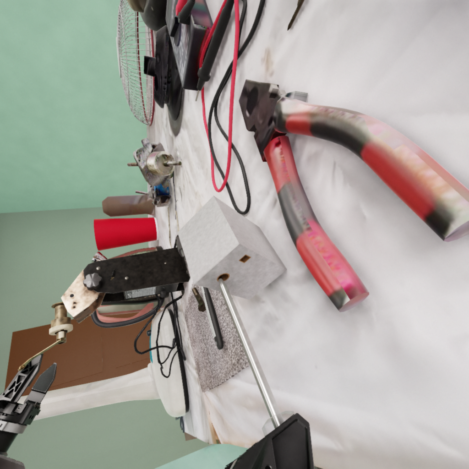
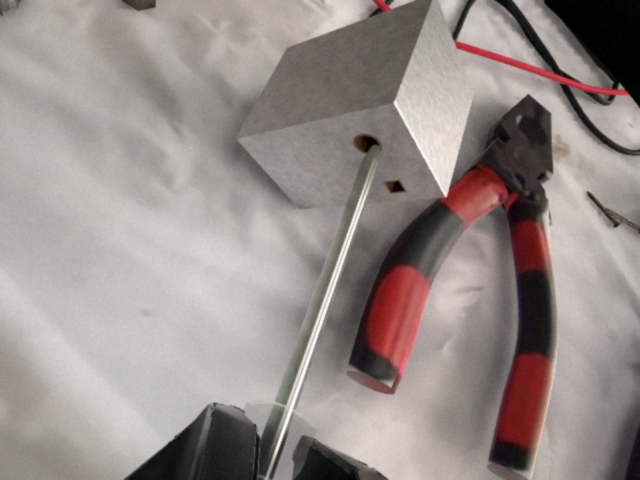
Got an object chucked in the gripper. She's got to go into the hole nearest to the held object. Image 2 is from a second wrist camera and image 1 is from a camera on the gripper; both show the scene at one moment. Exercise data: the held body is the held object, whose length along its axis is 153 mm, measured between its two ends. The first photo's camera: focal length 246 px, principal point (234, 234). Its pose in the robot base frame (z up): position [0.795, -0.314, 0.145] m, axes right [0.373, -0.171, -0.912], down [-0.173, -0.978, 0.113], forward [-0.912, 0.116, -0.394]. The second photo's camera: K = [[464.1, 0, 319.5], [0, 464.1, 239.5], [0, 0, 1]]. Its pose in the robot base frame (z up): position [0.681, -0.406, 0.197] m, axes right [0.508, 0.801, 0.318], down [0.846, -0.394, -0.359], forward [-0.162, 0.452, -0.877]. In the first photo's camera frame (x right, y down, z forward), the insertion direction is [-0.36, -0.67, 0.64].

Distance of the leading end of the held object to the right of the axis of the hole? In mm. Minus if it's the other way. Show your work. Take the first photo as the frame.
Leading end at (220, 279), hole at (223, 277)
Gap along the axis ≈ 2.4 mm
Pushed straight in, it lands at (219, 276)
Its miss has a component of 3.6 px left
Scale that way ≈ 1.56 px/mm
Offset = 3.6 / 1.56 = 2.3 mm
=> -2.3
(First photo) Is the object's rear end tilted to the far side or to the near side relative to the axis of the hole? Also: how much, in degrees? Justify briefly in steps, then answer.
If it were straight, the object would be seen about 58° from end-on
It's seen about 57° from end-on
Its rear end leans 58 - 57 = 1° to the near side, so its leading end points to the far side
=> Near side, 1 degree
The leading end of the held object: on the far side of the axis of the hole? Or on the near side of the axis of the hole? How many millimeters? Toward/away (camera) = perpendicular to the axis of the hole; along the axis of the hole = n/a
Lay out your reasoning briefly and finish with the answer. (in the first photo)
The first photo: leading end at (220, 279), hole at (223, 277)
The second photo: leading end at (375, 147), hole at (367, 144)
Let g be the gap along the axis, d the offset away from the first photo's camera, and s the offset to the right in the first photo
s ≈ -2.3 mm
In the first photo it looks 0.3 mm out along the axis: 0.85 g + 0.53 d = 0.3
In the second photo it looks 2.6 mm across the axis (right is positive): -0.98 d + 0.2 s = 2.6
Solving: g = 2.3 mm, d = -3.1 mm
=> Near side, 3.1 mm
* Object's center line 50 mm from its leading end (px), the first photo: (252, 358)
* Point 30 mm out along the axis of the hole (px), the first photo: (240, 319)
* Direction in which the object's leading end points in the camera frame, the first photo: [-0.36, -0.66, 0.66]
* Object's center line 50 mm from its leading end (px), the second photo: (321, 302)
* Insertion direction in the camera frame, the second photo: [0.33, -0.83, 0.46]
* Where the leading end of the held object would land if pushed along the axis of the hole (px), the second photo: (378, 141)
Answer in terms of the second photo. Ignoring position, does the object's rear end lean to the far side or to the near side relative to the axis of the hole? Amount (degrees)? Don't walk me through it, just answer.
0 degrees
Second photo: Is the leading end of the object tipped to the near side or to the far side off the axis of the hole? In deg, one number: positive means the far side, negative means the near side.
0
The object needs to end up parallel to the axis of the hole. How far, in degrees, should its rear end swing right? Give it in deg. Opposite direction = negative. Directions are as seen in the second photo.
-1
